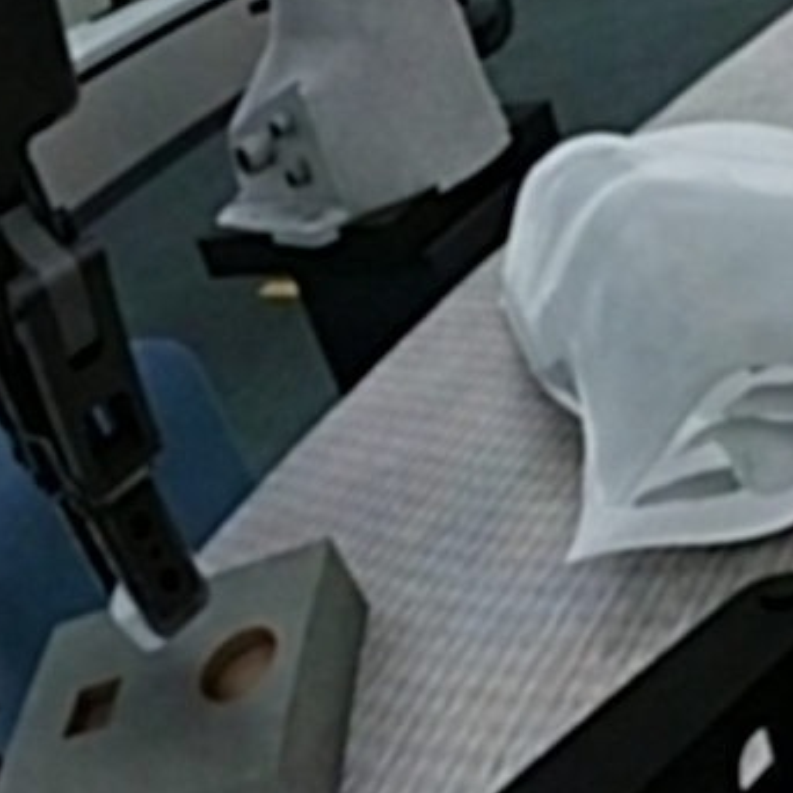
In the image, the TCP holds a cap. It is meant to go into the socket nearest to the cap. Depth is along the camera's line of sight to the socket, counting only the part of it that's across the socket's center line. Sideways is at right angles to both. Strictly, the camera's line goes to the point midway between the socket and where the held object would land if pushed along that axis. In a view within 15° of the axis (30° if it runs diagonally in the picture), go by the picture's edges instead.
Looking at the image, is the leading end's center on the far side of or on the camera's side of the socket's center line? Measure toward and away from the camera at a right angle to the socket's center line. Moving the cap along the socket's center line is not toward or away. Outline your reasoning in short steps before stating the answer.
Leading end at [171, 604], socket at [237, 663]
Gap along the axis ≈ 31.9 mm
Pushed straight in, it lands at [227, 688]
Its miss has a component of 12.5 px towards the camera
Scale that way ≈ 1.71 px/mm
Offset = 12.5 / 1.71 = 7.3 mm
Answer: Camera's side
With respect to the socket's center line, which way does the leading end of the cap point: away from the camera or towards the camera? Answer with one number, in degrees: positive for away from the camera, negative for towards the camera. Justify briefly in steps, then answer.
If it were straight, the cap would be seen about 65° from end-on
It's seen about 69° from end-on
Its back end leans 69 - 65 = 4° away from the camera, so its leading end points towards the camera
Answer: -4
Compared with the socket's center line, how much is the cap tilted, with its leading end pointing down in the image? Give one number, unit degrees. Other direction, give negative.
-15
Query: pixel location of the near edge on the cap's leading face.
[182, 623]
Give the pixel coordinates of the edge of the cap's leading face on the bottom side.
[142, 646]
